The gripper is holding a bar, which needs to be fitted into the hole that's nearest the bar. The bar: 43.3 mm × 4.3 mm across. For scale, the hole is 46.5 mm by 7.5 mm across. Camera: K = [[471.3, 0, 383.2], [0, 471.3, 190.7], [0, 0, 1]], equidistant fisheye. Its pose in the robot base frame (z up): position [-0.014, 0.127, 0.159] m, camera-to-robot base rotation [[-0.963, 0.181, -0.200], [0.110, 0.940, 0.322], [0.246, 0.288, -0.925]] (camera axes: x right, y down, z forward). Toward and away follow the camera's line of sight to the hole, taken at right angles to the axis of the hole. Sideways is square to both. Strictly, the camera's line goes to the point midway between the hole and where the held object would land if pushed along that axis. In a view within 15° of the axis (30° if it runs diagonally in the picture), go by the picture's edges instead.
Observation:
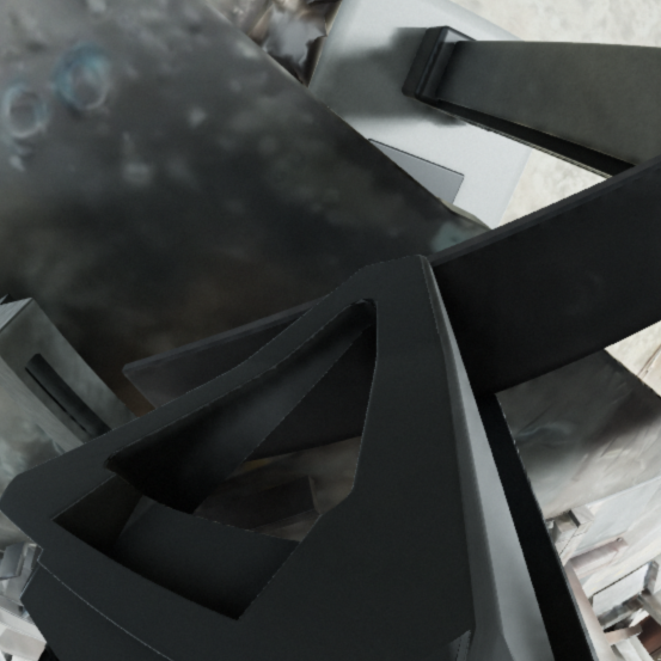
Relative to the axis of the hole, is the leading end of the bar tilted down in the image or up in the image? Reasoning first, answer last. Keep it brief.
Leading end at (172, 420)
50 mm back along its center line: (321, 382)
If it were straight, that would be at (306, 434)
The difference has a component of 55.0 px up in the image
At about 4.22 px/mm, that's 55.0 / 4.22 = 13.0 mm
Its back end leans asin(13.0 / 50) = 15° that way, so its leading end points down in the image
Answer: down

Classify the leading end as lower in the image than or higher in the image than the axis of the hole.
higher

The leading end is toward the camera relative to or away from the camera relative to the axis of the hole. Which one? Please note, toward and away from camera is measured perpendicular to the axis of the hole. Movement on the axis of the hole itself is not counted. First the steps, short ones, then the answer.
Leading end at (172, 420), hole at (78, 411)
Gap along the axis ≈ 35.3 mm
Pushed straight in, it lands at (114, 410)
Its miss has a component of 35.4 px away from the camera
Scale that way ≈ 2.6 px/mm
Offset = 35.4 / 2.6 = 13.6 mm
Answer: away

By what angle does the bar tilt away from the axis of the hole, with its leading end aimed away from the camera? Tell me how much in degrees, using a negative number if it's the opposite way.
-9

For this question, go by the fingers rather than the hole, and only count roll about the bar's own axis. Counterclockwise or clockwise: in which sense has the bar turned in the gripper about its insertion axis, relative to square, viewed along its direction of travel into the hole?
Clockwise

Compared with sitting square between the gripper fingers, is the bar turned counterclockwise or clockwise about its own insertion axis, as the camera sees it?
Clockwise

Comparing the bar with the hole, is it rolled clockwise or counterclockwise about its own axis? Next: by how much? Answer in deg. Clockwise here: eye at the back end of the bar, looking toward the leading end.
clockwise, 1°

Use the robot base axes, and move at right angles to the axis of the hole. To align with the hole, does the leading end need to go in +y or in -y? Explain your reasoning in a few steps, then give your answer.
Move down in the image ≈ 3.2 mm, along [0.27, 0.64, 0.72]
Move away from the camera ≈ -13.6 mm, along [-0.54, 0.72, -0.44]
y: 3.2 × 0.64 + -13.6 × 0.72 = -7.7 mm
Answer: -y

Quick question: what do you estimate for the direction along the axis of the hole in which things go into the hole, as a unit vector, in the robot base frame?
[0.79, 0.27, -0.54]

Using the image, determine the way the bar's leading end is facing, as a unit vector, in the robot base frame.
[0.91, 0.32, -0.26]
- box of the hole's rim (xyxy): [23, 351, 130, 463]
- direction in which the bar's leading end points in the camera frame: [-0.90, 0.39, 0.17]
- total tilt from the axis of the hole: 17°
